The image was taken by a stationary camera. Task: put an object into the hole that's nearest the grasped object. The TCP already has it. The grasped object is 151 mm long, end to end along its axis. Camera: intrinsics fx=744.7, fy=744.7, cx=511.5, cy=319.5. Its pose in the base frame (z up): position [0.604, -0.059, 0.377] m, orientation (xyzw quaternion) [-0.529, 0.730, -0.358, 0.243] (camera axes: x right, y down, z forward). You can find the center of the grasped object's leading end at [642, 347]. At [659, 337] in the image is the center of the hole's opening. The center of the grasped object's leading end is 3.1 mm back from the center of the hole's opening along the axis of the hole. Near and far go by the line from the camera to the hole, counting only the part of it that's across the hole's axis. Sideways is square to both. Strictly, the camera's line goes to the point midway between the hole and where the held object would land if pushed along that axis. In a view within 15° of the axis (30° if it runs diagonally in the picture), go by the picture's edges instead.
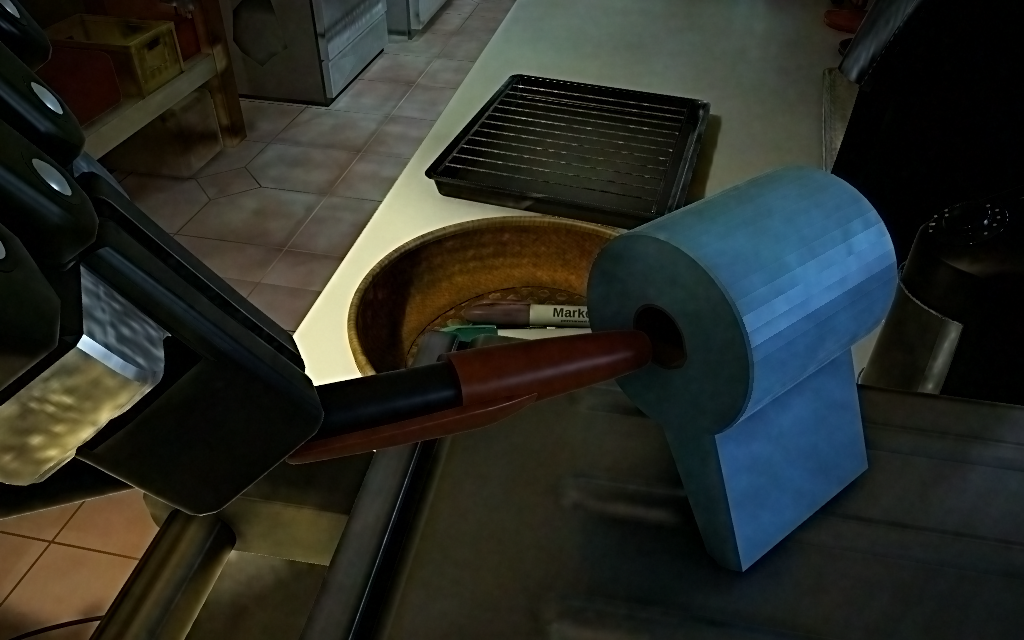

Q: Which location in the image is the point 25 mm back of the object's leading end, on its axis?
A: [516, 374]

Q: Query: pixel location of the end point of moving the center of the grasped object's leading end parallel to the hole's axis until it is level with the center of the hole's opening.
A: [654, 341]

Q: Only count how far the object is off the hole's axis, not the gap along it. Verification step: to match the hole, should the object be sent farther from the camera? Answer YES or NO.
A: NO

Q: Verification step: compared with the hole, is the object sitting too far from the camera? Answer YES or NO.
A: YES

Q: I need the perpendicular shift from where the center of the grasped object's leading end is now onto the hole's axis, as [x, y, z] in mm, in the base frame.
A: [-0.9, -0.3, 1.4]

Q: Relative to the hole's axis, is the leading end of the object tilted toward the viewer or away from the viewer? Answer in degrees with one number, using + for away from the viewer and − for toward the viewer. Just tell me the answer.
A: -0.6

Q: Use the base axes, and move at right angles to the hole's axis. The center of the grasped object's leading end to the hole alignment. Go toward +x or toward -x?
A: -x

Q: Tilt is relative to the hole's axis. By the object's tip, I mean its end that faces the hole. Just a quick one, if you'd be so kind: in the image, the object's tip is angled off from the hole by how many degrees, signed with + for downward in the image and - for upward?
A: +13.7°

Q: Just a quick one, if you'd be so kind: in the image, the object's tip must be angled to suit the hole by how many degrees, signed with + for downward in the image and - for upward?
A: -13.7°

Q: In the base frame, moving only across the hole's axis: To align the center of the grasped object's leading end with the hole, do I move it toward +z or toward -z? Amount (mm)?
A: +z, 1.4 mm

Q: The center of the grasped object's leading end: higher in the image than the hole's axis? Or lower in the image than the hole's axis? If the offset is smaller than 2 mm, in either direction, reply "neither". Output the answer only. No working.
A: neither
